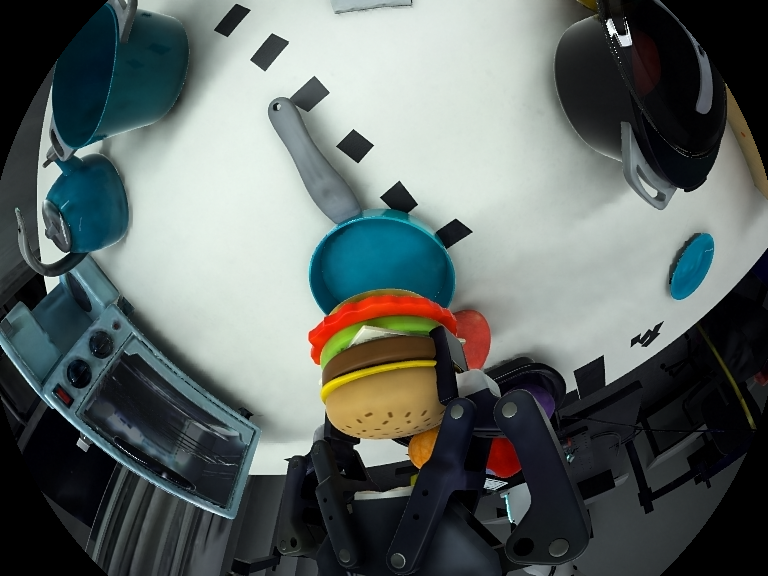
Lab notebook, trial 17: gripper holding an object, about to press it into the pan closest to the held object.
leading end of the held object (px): (380, 321)
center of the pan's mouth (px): (380, 287)
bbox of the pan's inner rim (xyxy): [311, 219, 453, 337]
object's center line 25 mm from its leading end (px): (387, 360)
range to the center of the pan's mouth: 21.1 cm
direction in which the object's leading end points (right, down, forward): [-0.15, -0.75, 0.65]
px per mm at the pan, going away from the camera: 1.1
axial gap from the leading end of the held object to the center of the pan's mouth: 55.8 mm
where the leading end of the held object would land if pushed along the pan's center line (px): (386, 269)
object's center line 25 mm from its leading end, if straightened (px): (376, 354)
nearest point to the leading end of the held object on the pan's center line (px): (373, 340)
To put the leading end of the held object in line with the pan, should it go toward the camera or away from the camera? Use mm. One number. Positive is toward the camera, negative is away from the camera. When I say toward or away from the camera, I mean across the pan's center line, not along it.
-16.4
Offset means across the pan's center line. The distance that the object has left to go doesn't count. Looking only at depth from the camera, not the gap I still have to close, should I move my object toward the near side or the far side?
Toward the far side.
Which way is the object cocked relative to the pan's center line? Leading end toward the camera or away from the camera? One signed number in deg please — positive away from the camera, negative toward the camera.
-12
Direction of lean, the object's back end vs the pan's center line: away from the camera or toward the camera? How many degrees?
12° away
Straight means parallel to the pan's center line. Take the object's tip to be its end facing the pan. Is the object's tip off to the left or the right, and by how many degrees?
The left, 14°
